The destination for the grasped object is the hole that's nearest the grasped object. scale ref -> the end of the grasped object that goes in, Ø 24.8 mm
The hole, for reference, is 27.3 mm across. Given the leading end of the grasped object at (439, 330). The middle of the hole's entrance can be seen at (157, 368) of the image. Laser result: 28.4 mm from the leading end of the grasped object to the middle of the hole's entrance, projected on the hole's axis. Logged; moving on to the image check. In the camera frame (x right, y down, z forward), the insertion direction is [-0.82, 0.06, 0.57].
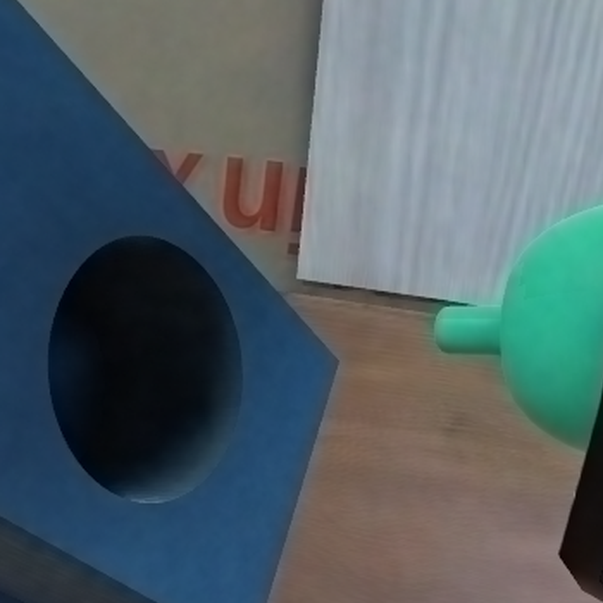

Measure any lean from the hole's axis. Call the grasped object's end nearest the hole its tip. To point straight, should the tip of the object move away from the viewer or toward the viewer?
away

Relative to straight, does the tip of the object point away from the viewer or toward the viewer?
toward

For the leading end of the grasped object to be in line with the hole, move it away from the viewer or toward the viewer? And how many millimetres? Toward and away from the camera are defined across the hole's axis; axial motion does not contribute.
Toward, 8 mm

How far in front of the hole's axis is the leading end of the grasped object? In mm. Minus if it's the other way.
-8

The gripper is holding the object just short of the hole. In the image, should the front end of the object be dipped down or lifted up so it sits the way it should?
down

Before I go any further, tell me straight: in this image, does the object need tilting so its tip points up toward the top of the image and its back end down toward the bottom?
No

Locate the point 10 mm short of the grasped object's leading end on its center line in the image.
(550, 331)

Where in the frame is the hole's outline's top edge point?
(145, 235)

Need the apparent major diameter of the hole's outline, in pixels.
268 px

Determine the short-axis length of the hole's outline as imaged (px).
193 px

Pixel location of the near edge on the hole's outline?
(47, 379)

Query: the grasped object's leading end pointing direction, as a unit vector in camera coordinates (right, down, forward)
[-0.88, -0.03, 0.47]

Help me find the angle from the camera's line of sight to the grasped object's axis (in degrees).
70 deg

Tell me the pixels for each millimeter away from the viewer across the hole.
7.0

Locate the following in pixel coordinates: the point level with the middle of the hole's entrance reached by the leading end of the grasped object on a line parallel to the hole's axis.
(205, 351)

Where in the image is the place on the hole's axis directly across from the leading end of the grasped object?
(400, 349)

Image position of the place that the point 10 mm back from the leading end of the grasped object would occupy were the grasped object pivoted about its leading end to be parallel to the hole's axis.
(546, 320)
